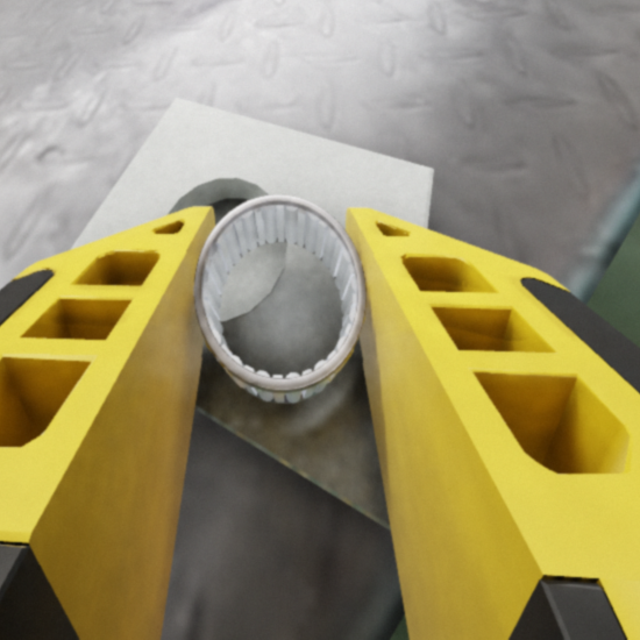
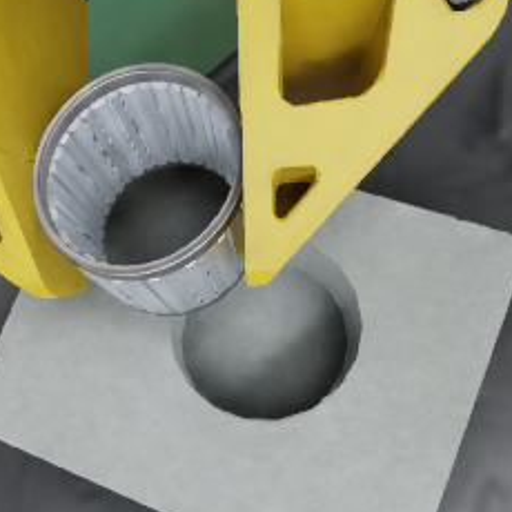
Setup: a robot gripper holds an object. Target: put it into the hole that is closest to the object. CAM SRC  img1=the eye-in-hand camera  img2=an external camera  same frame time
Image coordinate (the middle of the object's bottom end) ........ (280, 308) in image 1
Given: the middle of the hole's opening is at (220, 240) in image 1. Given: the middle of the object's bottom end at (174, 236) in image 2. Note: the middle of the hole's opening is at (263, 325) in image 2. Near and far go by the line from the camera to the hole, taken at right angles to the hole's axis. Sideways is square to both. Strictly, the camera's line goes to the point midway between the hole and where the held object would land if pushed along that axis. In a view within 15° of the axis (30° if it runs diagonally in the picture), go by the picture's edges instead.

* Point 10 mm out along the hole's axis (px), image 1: (212, 225)
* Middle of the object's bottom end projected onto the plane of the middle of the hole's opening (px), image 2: (179, 246)
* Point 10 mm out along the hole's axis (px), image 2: (263, 310)
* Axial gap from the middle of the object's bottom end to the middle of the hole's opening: 0.5 cm
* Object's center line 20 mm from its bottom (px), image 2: (139, 176)
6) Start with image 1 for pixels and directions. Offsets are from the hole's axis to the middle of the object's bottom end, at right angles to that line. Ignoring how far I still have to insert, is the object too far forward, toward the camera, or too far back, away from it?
It's too far forward.
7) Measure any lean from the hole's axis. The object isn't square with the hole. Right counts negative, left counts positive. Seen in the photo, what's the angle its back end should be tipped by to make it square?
4°
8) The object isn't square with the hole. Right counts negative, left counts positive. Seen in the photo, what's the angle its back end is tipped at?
-4°
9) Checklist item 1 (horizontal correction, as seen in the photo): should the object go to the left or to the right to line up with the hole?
Left
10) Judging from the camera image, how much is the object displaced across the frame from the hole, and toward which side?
6 mm toward the right
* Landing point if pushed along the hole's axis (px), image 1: (282, 313)
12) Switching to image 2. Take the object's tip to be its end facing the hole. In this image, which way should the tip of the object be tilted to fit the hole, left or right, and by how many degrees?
Left, 4 degrees
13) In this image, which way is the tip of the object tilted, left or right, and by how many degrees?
Right, 4 degrees
